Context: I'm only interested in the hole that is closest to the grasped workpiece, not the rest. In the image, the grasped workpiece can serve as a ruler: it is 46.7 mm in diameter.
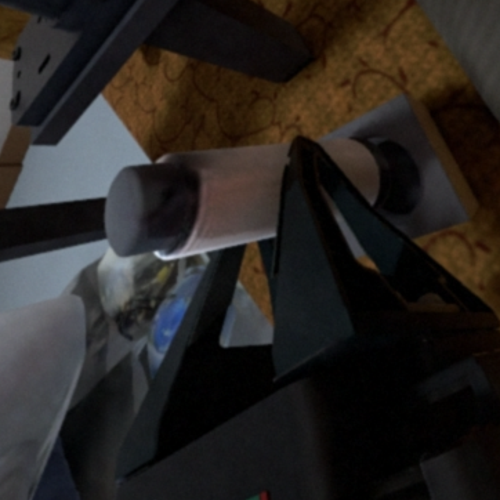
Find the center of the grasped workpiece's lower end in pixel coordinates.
(354, 175)
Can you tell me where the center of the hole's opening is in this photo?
(378, 179)
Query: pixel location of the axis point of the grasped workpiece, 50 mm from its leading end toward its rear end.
(302, 184)
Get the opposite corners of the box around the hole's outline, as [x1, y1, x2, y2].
[341, 137, 420, 224]
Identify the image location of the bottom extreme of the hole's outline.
(388, 224)
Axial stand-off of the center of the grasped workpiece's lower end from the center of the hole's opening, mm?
2 mm
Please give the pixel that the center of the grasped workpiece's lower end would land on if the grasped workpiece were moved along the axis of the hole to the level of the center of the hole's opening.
(355, 175)
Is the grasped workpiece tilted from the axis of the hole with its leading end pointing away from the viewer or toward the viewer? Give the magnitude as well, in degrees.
Toward, 4 deg
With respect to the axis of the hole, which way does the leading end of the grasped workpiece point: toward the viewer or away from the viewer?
Toward
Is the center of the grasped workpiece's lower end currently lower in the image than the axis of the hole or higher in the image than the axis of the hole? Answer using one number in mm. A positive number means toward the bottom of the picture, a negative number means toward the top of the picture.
-5
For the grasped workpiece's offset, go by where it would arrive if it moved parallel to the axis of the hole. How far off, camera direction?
14 mm too far from the camera.
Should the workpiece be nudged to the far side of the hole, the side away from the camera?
No
